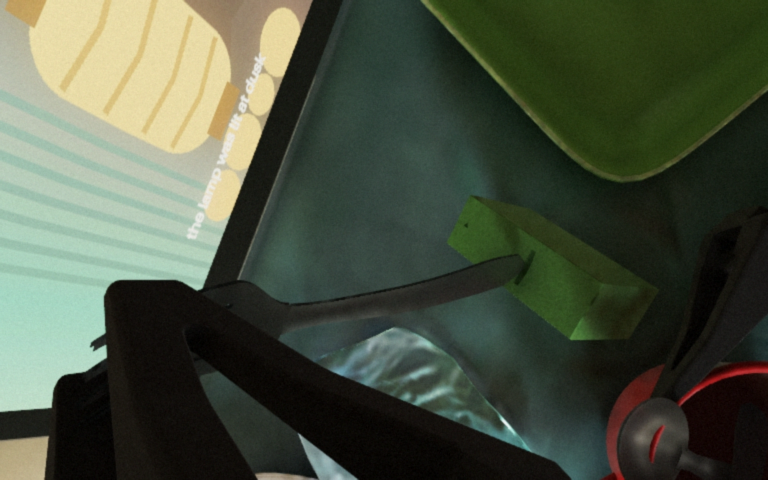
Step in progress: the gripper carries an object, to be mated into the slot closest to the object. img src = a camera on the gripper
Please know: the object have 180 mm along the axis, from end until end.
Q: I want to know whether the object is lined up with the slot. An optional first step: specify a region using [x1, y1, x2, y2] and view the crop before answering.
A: [430, 210, 550, 330]
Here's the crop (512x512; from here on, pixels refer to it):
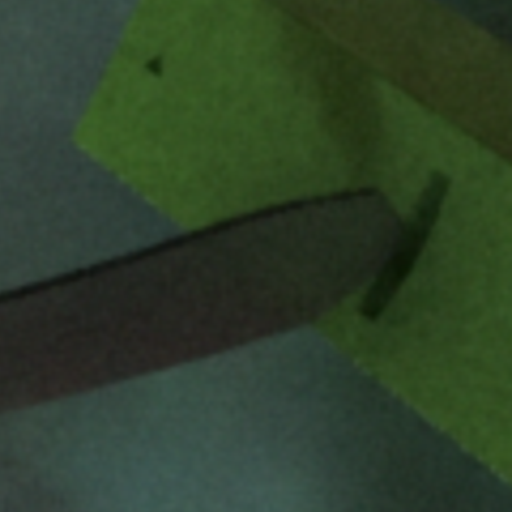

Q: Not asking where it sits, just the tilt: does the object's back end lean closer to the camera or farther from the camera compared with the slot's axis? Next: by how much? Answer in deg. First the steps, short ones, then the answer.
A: Leading end at (388, 248)
50 mm back along its center line: (116, 305)
If it were straight, that would be at (33, 205)
The difference has a component of 83.7 px closer to the camera
At about 9.43 px/mm, that's 83.7 / 9.43 = 8.9 mm
Its back end leans asin(8.9 / 50) = 10° that way, so its leading end points farther from the camera
Final answer: 10° closer

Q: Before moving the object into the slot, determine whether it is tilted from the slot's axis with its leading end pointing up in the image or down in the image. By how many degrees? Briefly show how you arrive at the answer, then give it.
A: Leading end at (388, 248)
50 mm back along its center line: (116, 305)
If it were straight, that would be at (33, 205)
The difference has a component of 88.7 px down in the image
At about 12.47 px/mm, that's 88.7 / 12.47 = 7.1 mm
Its back end leans asin(7.1 / 50) = 8° that way, so its leading end points up in the image
Final answer: 8° up

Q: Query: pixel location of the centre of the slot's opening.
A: (406, 248)

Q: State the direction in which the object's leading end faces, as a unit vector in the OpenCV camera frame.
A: [0.61, -0.05, 0.79]

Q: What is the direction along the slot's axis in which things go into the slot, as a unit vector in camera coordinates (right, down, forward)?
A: [0.73, 0.10, 0.68]

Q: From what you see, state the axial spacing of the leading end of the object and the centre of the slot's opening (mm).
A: 3.3

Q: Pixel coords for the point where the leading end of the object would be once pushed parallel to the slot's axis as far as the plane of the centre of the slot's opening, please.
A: (409, 250)
